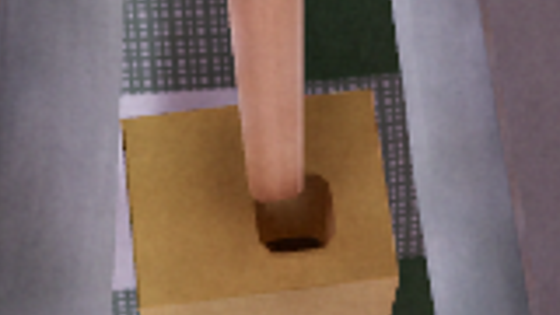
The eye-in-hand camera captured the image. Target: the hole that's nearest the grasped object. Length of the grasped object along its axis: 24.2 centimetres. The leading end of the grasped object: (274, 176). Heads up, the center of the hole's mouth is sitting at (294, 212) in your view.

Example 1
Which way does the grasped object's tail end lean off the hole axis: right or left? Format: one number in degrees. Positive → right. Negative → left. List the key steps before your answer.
Leading end at (274, 176)
50 mm back along its center line: (266, 33)
If it were straight, that would be at (269, 33)
The difference has a component of 3.1 px left
At about 11.48 px/mm, that's 3.1 / 11.48 = 0.3 mm
Its tail end leans asin(0.3 / 50) = 0° that way
So: 0
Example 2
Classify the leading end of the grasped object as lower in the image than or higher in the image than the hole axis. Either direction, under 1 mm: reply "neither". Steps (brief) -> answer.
Leading end at (274, 176), hole at (294, 212)
Gap along the axis ≈ 2.9 mm
Pushed straight in, it lands at (274, 182)
Its miss has a component of 30.3 px up in the image
Scale that way ≈ 8.77 px/mm
Offset = 30.3 / 8.77 = 3.5 mm
So: higher
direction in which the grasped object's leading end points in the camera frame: [0.02, 0.37, 0.93]
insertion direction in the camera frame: [0.01, 0.37, 0.93]
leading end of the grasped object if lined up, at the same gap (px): (294, 206)
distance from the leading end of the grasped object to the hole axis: 4.1 mm
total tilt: 0 degrees
